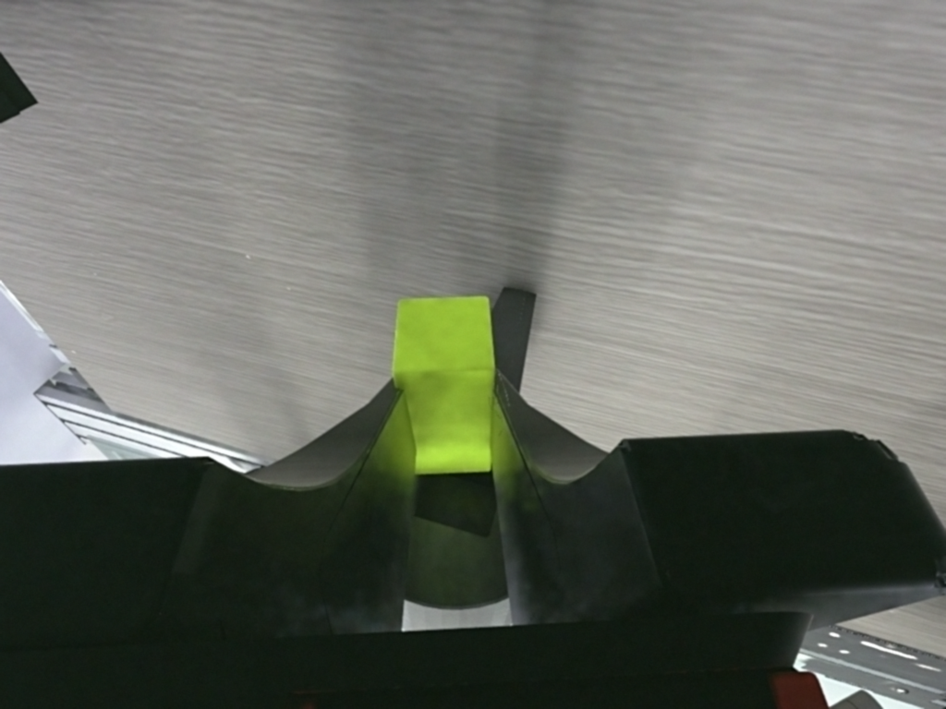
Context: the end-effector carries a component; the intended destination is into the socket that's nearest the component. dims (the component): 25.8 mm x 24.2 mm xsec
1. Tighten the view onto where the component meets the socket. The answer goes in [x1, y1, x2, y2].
[240, 270, 610, 640]
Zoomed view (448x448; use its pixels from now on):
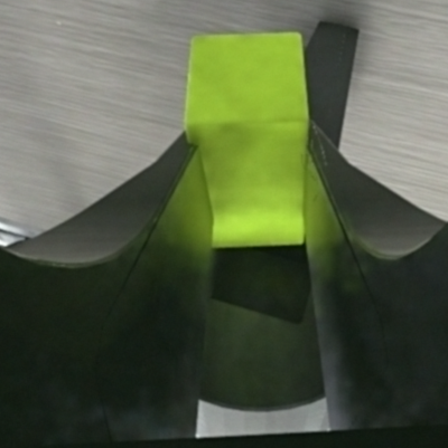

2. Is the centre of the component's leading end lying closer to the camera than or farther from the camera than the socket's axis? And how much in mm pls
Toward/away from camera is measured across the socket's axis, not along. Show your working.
Leading end at (256, 203), socket at (262, 252)
Gap along the axis ≈ 2.7 mm
Pushed straight in, it lands at (256, 209)
Its miss has a component of 43.5 px farther from the camera
Scale that way ≈ 3.34 px/mm
Offset = 43.5 / 3.34 = 13.0 mm
Answer: Farther, 13.0 mm

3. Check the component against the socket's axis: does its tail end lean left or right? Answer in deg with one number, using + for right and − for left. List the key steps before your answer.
Leading end at (256, 203)
50 mm back along its center line: (246, 76)
If it were straight, that would be at (258, 75)
The difference has a component of 11.8 px left
At about 4.83 px/mm, that's 11.8 / 4.83 = 2.4 mm
Its tail end leans asin(2.4 / 50) = 3° that way, so its leading end points right
Answer: -3

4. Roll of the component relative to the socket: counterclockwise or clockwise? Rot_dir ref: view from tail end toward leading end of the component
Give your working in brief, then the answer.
Across its leading end, its midline runs from (211, 205) to (301, 202)
Matched to the socket, that would run from (214, 193) to (299, 214)
So it's rolled about 18° counterclockwise
Answer: Counterclockwise

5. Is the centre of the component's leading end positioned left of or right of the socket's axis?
Left

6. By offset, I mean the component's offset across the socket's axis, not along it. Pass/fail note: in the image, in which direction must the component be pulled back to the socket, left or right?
Right
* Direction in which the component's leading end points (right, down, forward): [0.01, 0.66, 0.75]
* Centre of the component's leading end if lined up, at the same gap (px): (262, 247)
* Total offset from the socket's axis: 13.1 mm
